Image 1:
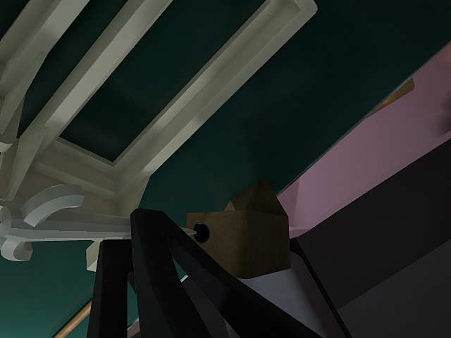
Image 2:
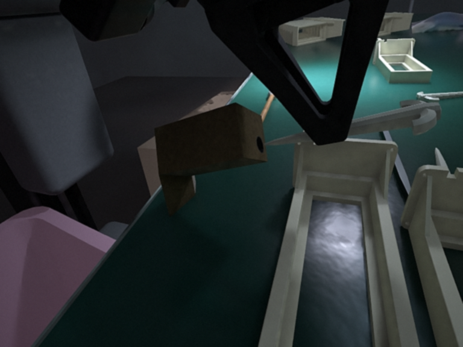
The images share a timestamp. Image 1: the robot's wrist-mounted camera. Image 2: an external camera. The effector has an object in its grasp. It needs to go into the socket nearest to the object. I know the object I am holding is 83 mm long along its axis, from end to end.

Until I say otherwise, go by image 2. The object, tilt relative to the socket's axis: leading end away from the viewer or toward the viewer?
Toward
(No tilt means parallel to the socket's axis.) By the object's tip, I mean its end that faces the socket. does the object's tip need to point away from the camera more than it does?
yes
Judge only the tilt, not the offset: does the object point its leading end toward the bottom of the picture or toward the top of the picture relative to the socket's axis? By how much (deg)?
Up, 1.3°
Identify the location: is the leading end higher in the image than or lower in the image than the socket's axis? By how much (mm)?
Lower, 0.3 mm
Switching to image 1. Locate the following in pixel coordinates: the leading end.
(195, 232)
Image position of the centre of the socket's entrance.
(201, 232)
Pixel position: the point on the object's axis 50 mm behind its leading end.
(108, 227)
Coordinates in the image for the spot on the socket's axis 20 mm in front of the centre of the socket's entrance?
(174, 231)
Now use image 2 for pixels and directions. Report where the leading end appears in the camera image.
(264, 144)
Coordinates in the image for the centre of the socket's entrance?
(260, 144)
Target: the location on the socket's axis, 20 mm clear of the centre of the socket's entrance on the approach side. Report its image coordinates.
(293, 137)
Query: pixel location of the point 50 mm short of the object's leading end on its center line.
(358, 126)
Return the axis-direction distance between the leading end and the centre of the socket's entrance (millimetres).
1.9 mm
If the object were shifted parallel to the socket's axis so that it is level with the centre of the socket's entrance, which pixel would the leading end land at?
(261, 145)
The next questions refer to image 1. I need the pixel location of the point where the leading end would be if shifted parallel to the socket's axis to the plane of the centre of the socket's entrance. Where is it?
(198, 232)
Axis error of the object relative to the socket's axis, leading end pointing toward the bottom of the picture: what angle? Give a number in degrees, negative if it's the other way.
0.8
